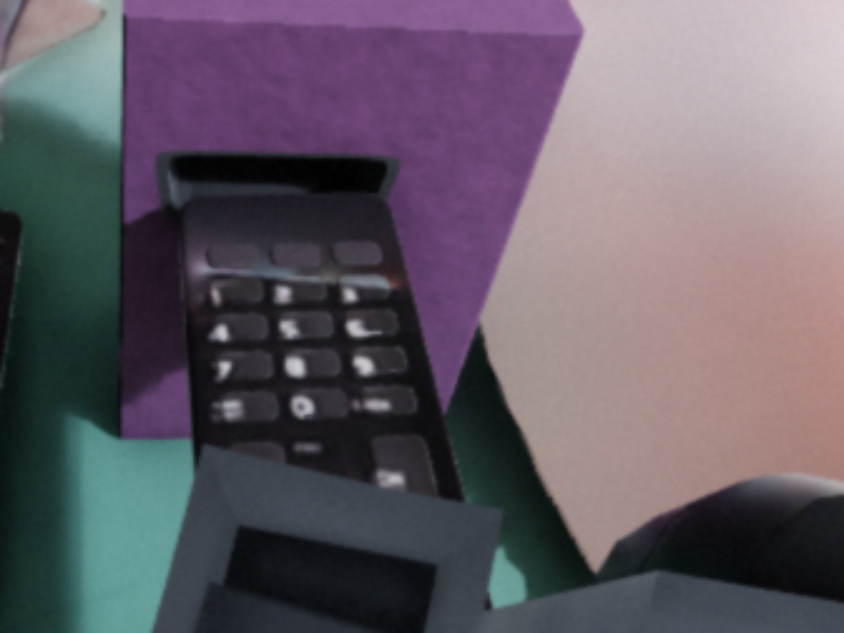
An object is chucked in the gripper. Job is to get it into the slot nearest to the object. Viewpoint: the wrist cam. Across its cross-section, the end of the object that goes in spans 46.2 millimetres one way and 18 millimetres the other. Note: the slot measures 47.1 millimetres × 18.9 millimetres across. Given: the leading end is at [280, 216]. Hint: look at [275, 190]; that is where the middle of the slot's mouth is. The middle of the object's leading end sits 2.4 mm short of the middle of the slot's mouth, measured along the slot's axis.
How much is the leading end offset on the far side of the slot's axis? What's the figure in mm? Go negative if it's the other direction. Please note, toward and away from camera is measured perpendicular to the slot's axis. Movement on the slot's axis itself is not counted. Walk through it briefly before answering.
Leading end at [280, 216], slot at [275, 190]
Gap along the axis ≈ 2.4 mm
Pushed straight in, it lands at [279, 209]
Its miss has a component of 19.9 px to the far side
Scale that way ≈ 3.34 px/mm
Offset = 19.9 / 3.34 = 6.0 mm
Answer: 6.0
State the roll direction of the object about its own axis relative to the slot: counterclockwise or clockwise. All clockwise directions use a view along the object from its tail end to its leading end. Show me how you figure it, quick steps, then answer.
Across its leading end, its midline runs from [185, 218] to [373, 215]
Matched to the slot, that would run from [186, 216] to [373, 217]
So it's rolled about 2° counterclockwise
Answer: counterclockwise
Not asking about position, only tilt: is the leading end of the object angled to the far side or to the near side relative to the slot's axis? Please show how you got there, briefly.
If it were straight, the object would be seen about 44° from end-on
It's seen about 47° from end-on
Its tail end leans 47 - 44 = 3° to the far side, so its leading end points to the near side
Answer: near side
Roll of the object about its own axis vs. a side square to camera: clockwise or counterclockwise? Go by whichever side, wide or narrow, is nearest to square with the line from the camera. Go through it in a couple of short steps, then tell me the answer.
Across its leading end, its midline runs from [185, 218] to [373, 215]
Square to the camera, that would run from [187, 231] to [374, 202]
So it's rolled about 11° clockwise
Answer: clockwise
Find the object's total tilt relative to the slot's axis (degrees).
3
